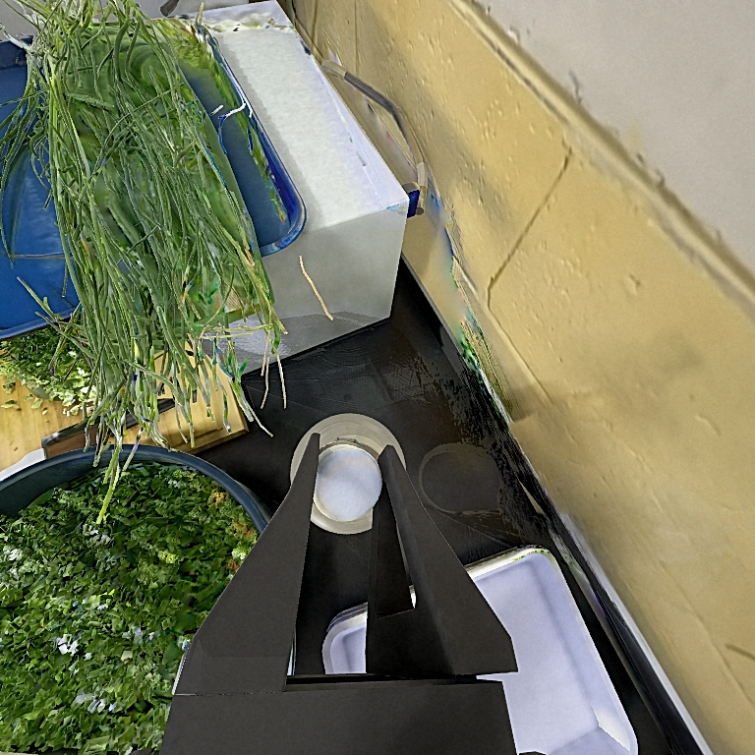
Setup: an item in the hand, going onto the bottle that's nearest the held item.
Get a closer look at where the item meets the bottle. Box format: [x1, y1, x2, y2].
[270, 410, 420, 560]
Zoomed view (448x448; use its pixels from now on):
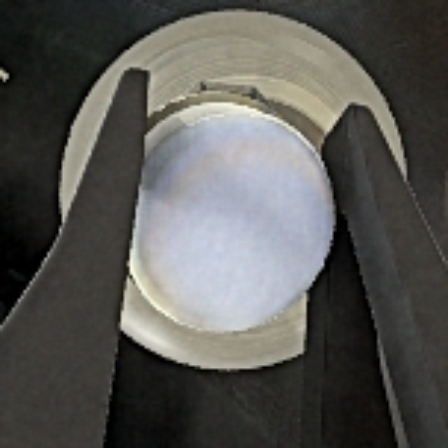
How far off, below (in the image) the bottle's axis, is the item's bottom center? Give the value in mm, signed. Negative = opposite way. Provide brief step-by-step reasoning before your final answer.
Bottom at [212, 198], bottle at [219, 150]
Gap along the axis ≈ 18.4 mm
Pushed straight on, it lands at [218, 201]
Its miss has a component of 51.1 px toward the bottom of the picture
Scale that way ≈ 5.9 px/mm
Offset = 51.1 / 5.9 = 8.7 mm
Final answer: 8.7
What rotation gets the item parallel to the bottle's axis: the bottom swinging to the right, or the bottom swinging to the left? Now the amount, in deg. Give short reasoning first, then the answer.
Bottom at [212, 198]
10 mm back along its center line: [223, 210]
If it were straight, that would be at [208, 195]
The difference has a component of 15.1 px to the right
At about 6.94 px/mm, that's 15.1 / 6.94 = 2.2 mm
Its top leans asin(2.2 / 10) = 13° that way, so its bottom points to the left
Final answer: right, 13°
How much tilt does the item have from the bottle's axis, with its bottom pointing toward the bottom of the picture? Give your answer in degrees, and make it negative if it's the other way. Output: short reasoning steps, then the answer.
Bottom at [212, 198]
10 mm back along its center line: [223, 210]
If it were straight, that would be at [208, 195]
The difference has a component of 14.1 px toward the bottom of the picture
At about 7.24 px/mm, that's 14.1 / 7.24 = 1.9 mm
Its top leans asin(1.9 / 10) = 11° that way, so its bottom points toward the top of the picture
Final answer: -11
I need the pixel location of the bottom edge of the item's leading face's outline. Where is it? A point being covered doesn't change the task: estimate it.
[204, 309]
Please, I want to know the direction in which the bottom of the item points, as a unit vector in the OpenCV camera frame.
[-0.27, 0.14, 0.95]
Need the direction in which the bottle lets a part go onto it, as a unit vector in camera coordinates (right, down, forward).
[-0.06, 0.34, 0.94]
